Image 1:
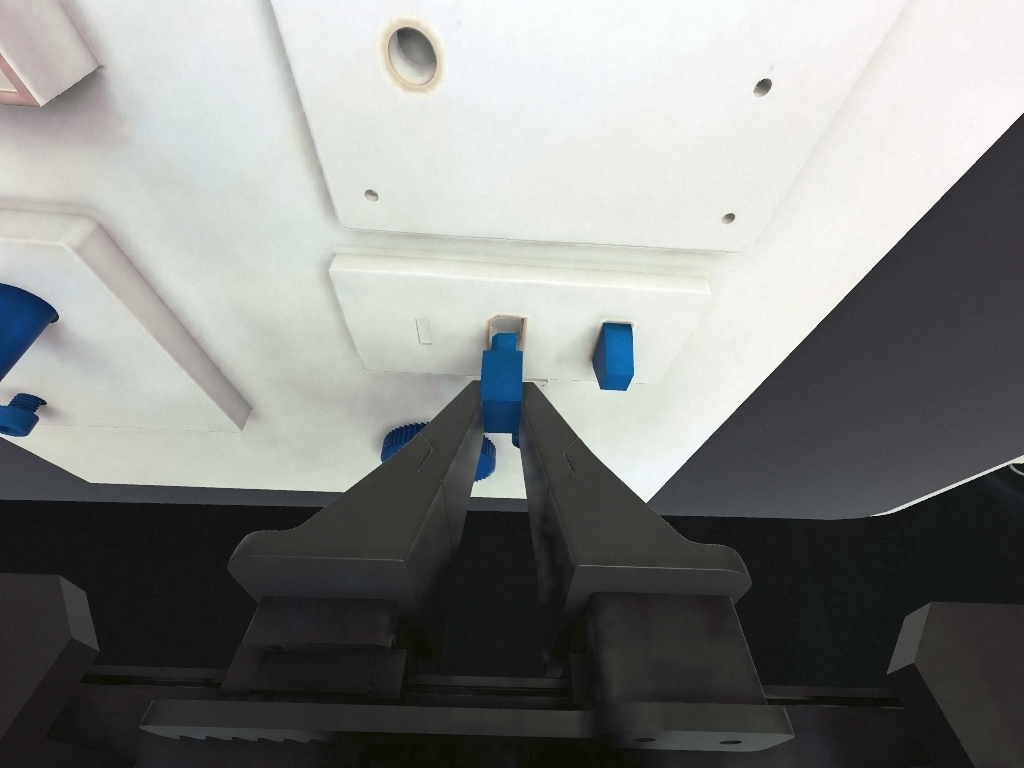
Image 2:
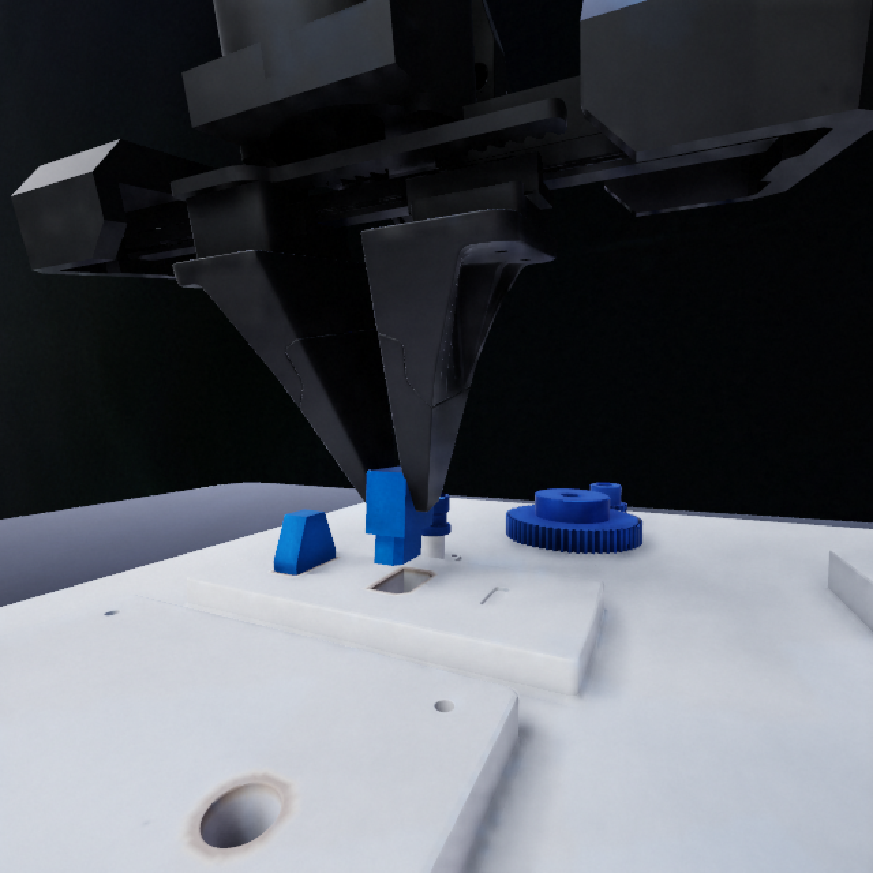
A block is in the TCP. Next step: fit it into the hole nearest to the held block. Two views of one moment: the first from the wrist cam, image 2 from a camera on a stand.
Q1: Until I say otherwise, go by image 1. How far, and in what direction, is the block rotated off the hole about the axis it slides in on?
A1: 3 degrees counterclockwise

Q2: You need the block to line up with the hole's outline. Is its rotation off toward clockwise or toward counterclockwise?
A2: It's off toward counterclockwise.

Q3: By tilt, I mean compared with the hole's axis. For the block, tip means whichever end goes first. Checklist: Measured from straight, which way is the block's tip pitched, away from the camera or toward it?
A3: The tip is pitched 2° toward the camera.

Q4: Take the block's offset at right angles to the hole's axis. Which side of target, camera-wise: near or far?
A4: Near.

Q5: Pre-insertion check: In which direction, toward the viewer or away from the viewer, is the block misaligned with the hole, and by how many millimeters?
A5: Toward the viewer, 2.9 mm

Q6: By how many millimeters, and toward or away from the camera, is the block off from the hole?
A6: 2.9 mm toward the camera.
